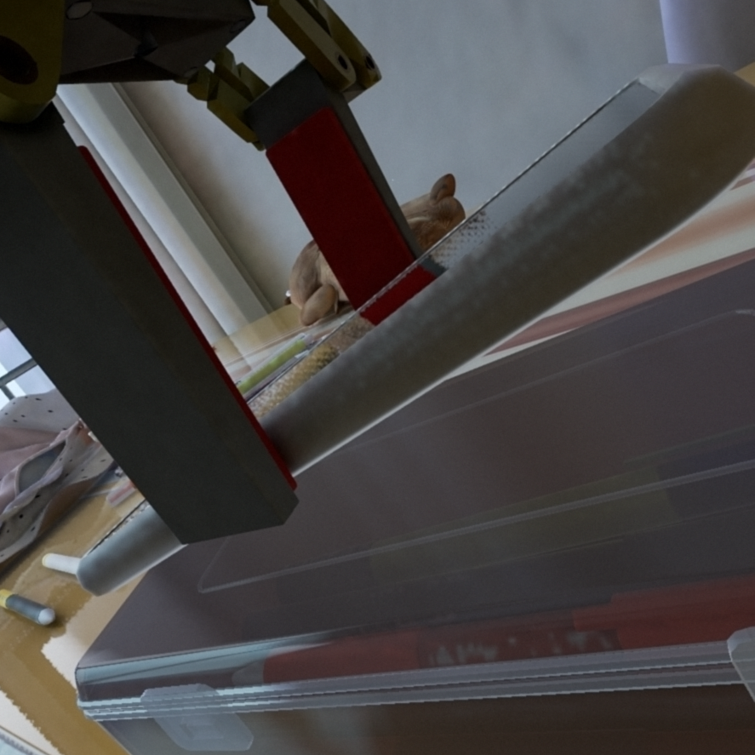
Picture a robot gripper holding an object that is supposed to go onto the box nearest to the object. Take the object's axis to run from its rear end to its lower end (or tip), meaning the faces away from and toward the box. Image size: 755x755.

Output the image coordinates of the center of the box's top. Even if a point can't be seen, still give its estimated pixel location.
[435, 462]
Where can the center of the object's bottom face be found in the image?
[352, 388]
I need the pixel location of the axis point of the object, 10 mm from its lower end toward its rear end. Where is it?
[321, 353]
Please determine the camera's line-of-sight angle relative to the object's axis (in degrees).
82 degrees
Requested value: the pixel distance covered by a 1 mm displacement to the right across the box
5.0
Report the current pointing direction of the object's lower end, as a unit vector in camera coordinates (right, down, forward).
[0.66, 0.75, 0.02]
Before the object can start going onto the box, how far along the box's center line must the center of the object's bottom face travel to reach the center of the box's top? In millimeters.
20 mm
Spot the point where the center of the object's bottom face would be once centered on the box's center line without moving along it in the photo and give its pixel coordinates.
[384, 385]
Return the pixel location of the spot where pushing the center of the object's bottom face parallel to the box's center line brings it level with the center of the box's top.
[400, 459]
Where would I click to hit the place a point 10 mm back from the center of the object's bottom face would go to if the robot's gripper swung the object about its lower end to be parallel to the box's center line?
[327, 350]
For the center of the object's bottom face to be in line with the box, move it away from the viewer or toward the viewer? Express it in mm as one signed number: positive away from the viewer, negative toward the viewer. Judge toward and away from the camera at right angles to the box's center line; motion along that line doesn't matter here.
-10
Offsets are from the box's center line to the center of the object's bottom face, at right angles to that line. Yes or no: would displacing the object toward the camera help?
Yes
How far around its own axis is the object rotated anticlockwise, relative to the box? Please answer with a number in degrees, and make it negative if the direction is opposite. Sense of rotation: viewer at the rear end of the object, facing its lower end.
-3
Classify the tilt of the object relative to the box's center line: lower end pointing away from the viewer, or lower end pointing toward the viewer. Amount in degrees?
toward, 10 degrees
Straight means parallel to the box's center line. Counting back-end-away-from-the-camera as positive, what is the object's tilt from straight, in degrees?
10 degrees
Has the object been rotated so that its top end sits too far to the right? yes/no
no
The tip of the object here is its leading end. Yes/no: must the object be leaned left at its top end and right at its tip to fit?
no
